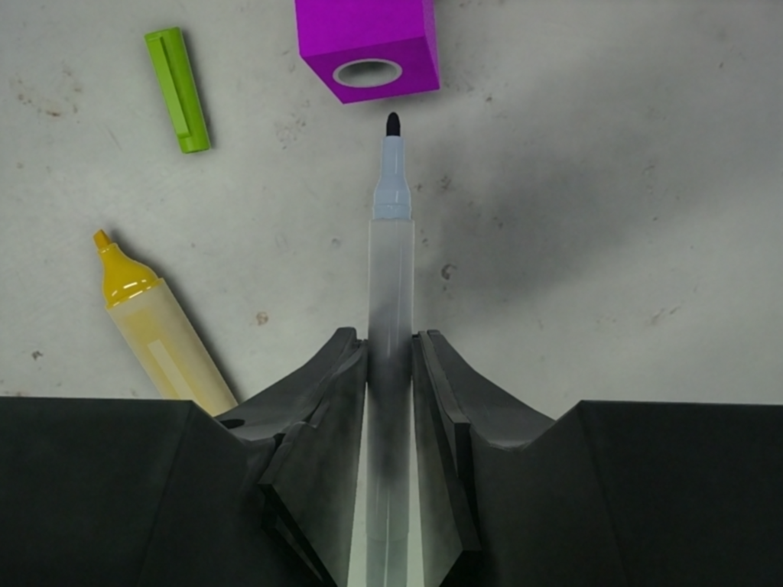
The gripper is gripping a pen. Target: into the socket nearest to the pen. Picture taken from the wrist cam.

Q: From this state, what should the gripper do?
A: Swing the pen's rear end 6° right, pivoting on its leading end. Shift the pen 6 mm left and 8 mm to the near side. Then guide it straight in.

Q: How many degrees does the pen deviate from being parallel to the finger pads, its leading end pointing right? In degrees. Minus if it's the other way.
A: 0
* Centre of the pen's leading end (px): (393,112)
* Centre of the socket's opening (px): (367,74)
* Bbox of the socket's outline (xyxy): [337, 61, 396, 85]
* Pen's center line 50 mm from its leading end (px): (390,286)
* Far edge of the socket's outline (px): (369,85)
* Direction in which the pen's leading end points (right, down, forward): [0.02, -1.00, -0.03]
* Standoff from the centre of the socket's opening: 8 mm
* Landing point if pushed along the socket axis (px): (391,83)
